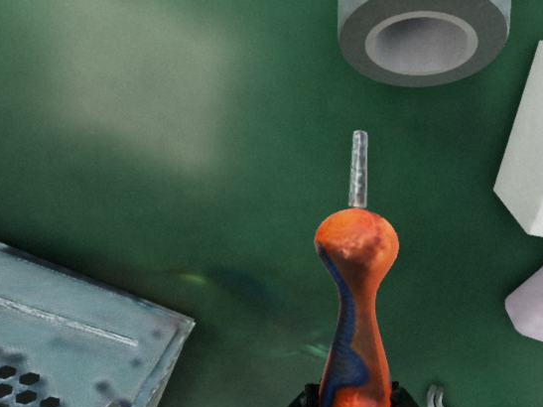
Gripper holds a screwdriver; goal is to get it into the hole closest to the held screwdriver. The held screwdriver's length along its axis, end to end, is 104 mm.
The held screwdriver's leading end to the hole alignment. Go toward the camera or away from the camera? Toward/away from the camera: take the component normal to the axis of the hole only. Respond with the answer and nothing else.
Away
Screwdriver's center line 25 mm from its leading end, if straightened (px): (358, 246)

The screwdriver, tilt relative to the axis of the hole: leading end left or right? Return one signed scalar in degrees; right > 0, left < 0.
+1.0

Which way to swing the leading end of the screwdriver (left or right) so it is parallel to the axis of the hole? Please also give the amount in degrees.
1.0° left

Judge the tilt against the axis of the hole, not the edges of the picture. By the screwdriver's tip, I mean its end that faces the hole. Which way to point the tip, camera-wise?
Away from the camera.

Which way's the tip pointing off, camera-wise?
Toward the camera.
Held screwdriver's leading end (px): (360, 131)
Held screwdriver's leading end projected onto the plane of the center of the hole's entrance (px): (362, 30)
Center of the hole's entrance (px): (420, 48)
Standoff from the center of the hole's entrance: 20 mm
